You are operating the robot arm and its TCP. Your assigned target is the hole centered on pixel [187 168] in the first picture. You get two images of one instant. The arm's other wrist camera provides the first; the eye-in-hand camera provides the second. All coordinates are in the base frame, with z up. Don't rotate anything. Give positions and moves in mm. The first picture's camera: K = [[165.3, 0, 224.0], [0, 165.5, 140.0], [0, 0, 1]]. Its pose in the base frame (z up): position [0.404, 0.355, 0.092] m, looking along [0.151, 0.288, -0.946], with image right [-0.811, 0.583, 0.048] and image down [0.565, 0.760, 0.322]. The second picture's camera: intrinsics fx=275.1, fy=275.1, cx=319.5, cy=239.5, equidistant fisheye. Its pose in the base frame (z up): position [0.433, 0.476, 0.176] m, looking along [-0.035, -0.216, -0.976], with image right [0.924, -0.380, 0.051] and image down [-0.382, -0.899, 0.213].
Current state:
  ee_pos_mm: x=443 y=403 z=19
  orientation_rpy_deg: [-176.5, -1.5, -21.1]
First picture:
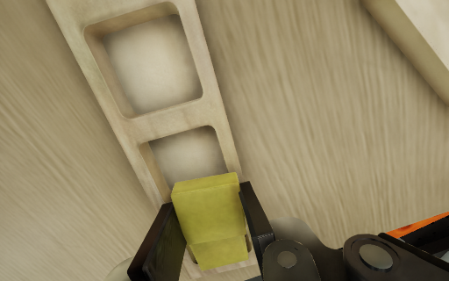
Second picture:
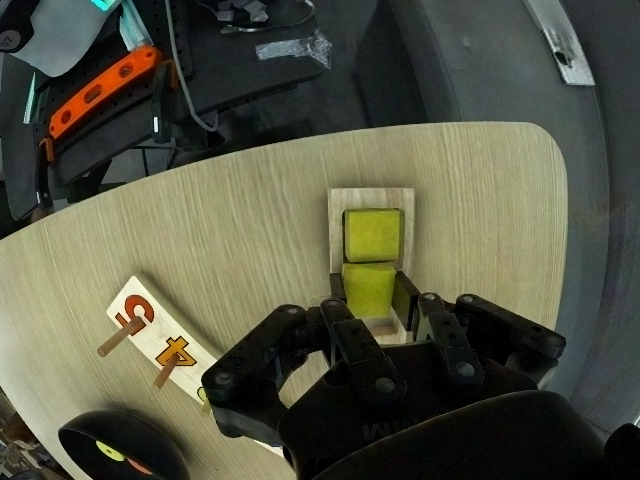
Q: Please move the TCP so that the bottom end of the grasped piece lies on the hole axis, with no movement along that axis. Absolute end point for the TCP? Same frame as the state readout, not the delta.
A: x=442 y=381 z=19
